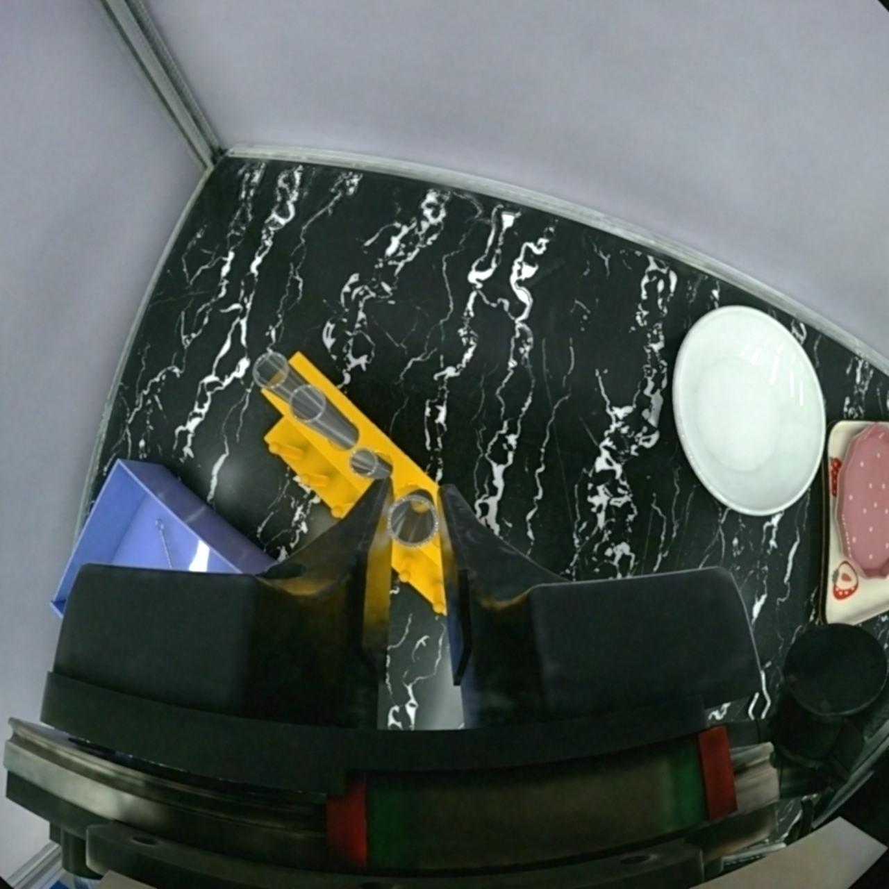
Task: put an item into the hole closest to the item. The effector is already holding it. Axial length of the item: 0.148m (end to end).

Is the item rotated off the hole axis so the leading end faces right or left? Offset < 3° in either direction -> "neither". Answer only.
neither

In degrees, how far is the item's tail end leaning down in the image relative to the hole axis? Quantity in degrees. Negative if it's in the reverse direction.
1

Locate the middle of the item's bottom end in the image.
[421, 500]

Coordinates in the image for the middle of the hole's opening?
[411, 500]

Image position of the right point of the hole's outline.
[428, 500]

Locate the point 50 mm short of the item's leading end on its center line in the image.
[419, 504]

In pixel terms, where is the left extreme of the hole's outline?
[394, 500]

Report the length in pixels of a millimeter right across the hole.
1.5

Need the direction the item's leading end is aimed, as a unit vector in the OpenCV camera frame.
[-0.03, 0.08, 1.00]

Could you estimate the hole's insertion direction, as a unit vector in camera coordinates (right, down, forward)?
[-0.04, 0.10, 0.99]

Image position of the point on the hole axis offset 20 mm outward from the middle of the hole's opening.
[410, 501]

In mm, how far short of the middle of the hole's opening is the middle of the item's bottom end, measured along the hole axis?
Hard to tell from nearly end-on: about 16 to 48 mm. A side view would settle it.

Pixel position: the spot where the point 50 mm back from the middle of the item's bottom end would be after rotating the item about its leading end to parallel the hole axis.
[419, 502]

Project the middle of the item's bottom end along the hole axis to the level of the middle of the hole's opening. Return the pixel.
[421, 499]

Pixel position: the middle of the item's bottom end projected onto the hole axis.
[410, 501]

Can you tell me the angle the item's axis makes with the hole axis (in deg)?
1°
